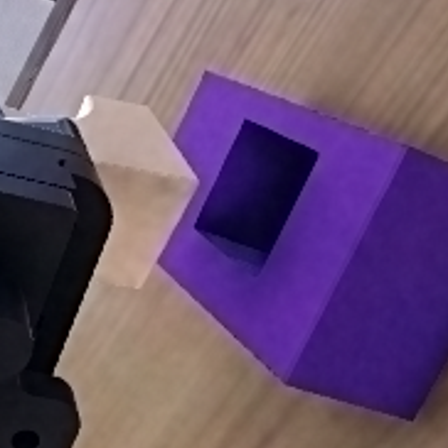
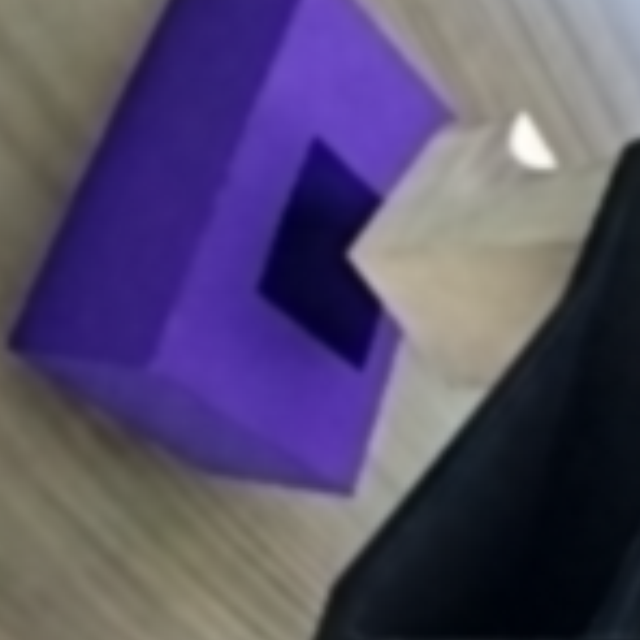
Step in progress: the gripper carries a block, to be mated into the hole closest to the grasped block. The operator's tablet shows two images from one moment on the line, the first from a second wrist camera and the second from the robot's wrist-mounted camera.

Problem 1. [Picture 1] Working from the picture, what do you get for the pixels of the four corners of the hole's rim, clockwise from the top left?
(245, 118), (320, 151), (256, 279), (192, 229)

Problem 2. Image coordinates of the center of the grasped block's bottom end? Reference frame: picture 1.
(148, 196)

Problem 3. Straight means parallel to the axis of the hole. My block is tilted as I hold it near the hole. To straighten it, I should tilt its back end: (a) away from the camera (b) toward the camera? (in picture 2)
a

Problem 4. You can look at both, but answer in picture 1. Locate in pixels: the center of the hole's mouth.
(250, 194)

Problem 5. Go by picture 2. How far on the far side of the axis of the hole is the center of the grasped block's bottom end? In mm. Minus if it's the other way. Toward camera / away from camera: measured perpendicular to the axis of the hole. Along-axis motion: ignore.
-9.2

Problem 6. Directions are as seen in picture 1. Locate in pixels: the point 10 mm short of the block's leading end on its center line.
(108, 189)

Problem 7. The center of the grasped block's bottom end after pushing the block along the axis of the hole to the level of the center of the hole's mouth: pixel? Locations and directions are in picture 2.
(302, 258)

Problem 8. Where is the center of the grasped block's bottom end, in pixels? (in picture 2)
(442, 257)

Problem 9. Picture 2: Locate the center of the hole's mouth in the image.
(338, 255)

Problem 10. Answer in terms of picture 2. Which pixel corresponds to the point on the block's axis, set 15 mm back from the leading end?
(521, 255)

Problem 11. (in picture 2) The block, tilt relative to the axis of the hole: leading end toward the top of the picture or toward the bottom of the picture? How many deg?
1° down

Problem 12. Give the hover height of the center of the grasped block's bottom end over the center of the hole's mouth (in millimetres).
27.3

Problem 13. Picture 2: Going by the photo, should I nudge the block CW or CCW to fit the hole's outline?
Nudge it 17° CCW.

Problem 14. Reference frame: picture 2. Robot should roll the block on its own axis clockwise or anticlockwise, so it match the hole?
anticlockwise

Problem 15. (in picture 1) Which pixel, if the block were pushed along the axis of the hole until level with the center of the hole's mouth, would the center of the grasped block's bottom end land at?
(247, 231)

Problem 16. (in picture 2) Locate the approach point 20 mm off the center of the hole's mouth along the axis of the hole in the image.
(436, 254)

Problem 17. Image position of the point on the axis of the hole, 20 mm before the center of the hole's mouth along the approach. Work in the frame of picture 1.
(180, 168)
